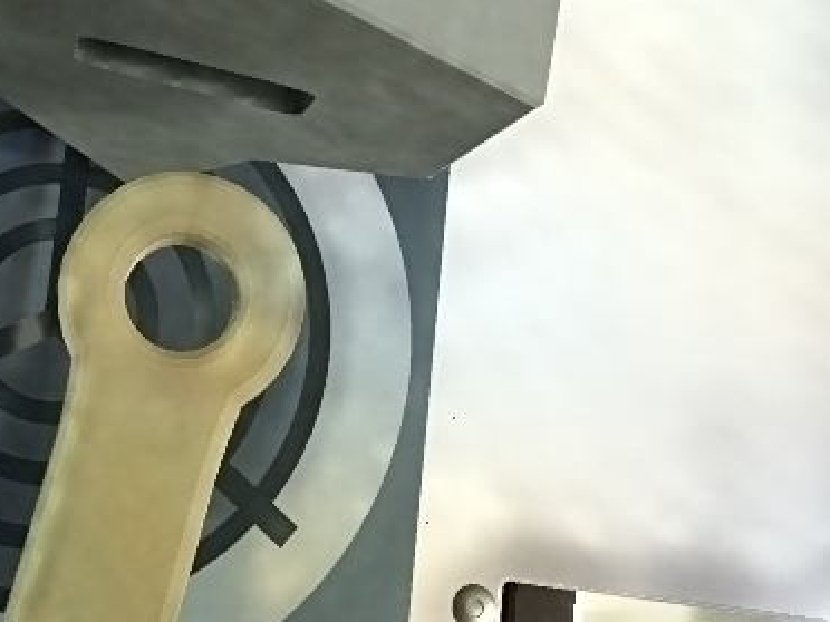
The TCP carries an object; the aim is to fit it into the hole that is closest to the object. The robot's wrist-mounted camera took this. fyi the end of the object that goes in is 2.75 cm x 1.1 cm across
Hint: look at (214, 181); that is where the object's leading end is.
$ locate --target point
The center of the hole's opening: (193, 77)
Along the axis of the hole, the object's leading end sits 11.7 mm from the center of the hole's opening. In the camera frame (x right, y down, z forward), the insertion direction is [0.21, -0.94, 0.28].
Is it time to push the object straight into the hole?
No. Swing the object's back end 4° right, pivoting on its leading end. Twist it 4° clockwise, as seen from its back end. Shift the object 5.1 mm left. Then push it straight in.
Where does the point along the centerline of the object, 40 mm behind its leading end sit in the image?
(112, 529)
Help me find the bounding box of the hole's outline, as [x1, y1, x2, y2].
[73, 33, 320, 117]
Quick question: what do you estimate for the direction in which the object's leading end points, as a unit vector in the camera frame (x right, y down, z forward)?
[0.28, -0.93, 0.26]
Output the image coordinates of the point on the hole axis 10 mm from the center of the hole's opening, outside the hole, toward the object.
(174, 157)
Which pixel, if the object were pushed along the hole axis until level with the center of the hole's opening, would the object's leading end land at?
(235, 87)
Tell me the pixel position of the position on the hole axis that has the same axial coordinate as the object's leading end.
(171, 171)
